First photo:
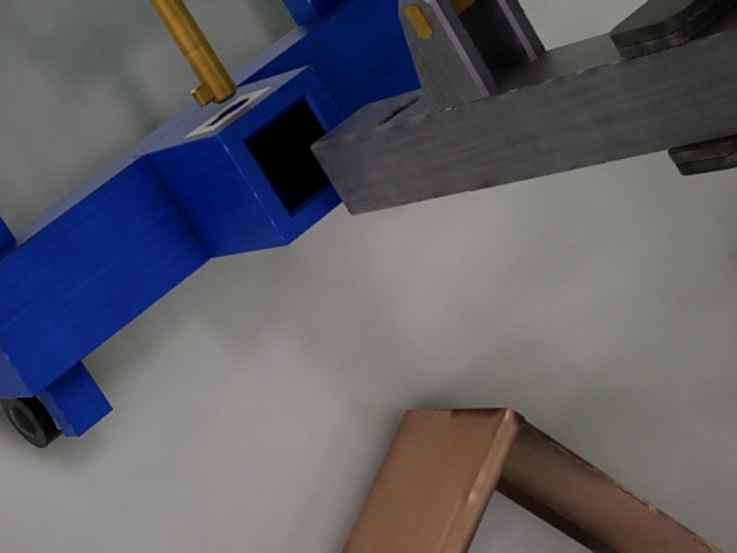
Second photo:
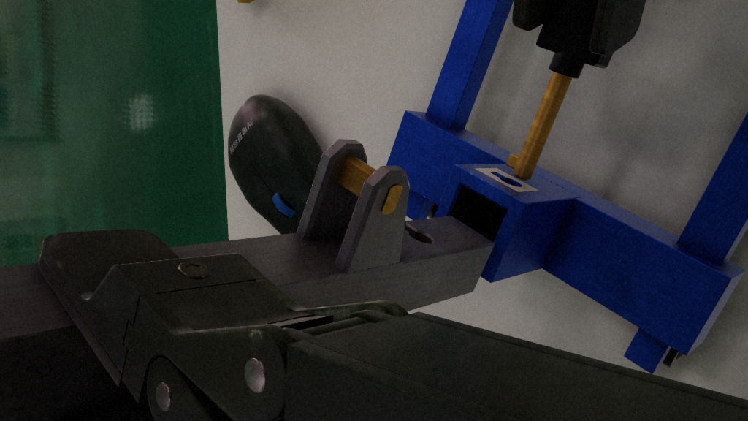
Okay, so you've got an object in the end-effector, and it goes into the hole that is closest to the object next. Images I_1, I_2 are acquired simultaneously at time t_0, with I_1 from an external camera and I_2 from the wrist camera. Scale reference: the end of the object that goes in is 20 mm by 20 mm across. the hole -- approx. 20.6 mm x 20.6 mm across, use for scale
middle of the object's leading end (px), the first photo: x=357, y=160
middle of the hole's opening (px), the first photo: x=299, y=154
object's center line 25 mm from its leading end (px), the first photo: x=414, y=146
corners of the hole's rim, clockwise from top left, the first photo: x=244, y=141, x=307, y=94, x=351, y=167, x=291, y=215
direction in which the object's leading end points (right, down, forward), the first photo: [-0.53, 0.09, 0.85]
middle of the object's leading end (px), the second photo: x=461, y=253
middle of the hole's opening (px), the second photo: x=472, y=222
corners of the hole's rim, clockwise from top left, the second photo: x=460, y=183, x=507, y=210, x=484, y=263, x=440, y=234
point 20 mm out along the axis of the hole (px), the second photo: x=440, y=227
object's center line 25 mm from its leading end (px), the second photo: x=419, y=262
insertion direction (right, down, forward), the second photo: [0.66, -0.06, 0.75]
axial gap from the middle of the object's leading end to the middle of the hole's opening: 11.1 mm
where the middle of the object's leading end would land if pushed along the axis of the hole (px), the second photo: x=479, y=250
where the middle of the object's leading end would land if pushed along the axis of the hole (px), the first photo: x=334, y=165
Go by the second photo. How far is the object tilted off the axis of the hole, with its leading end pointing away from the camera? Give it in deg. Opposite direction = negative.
1.0
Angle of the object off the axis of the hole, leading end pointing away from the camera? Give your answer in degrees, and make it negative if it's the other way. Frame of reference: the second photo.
1.0
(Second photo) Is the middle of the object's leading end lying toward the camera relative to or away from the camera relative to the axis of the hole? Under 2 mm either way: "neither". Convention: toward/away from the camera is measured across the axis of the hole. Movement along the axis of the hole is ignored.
neither
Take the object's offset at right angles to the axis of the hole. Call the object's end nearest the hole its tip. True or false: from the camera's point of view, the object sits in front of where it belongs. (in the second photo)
True
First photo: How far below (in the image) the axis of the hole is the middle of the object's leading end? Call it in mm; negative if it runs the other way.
4.6
